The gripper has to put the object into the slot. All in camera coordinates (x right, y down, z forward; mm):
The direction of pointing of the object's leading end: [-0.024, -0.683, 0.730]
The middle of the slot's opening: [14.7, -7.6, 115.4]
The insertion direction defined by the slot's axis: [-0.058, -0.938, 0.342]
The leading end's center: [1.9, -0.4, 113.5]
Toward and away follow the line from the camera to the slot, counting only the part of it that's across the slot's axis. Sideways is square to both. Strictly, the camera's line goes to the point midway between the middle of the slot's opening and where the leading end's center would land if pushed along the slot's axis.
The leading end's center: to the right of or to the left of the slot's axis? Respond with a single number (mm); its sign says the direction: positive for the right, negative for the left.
-13
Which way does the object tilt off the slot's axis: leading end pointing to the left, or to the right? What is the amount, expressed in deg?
Left, 1°
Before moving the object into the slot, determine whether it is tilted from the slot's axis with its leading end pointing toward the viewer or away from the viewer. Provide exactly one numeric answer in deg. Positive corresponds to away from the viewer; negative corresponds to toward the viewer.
27
